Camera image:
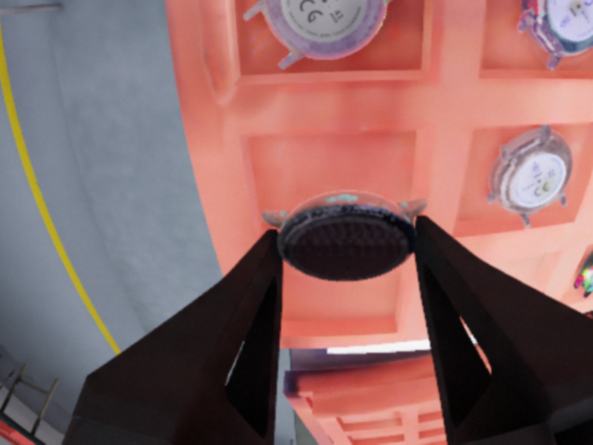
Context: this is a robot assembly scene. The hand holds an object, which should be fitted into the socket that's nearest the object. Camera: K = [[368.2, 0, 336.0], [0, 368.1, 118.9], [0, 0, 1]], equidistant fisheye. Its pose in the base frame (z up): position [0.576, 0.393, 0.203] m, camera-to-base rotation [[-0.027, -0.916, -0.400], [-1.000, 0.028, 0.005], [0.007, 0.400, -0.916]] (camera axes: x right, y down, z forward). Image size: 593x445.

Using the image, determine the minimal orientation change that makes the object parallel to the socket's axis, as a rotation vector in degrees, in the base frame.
[0, 14, 0]
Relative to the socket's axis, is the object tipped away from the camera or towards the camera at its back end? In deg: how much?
14 deg away
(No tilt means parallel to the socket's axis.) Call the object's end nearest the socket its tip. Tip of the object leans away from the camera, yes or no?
No
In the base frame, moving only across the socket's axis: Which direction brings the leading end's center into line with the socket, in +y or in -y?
+y
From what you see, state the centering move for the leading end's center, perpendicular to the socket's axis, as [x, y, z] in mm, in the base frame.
[-6.9, 4.5, 0.0]
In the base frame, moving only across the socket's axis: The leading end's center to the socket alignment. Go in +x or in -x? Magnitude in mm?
7 mm -x
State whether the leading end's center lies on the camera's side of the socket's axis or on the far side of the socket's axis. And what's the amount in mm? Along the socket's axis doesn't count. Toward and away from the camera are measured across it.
7 mm to the camera's side
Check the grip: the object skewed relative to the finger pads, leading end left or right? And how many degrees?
1 deg right
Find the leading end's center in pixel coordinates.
(346, 224)
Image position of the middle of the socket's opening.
(333, 194)
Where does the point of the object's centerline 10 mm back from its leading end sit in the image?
(347, 250)
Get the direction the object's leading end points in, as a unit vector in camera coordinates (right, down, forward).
[-0.01, -0.60, 0.80]
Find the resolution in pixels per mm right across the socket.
2.5
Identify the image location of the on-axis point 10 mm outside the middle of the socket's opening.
(333, 210)
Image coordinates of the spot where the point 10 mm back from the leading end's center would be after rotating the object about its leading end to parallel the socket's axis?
(347, 245)
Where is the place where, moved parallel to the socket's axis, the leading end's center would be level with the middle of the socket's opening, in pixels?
(344, 179)
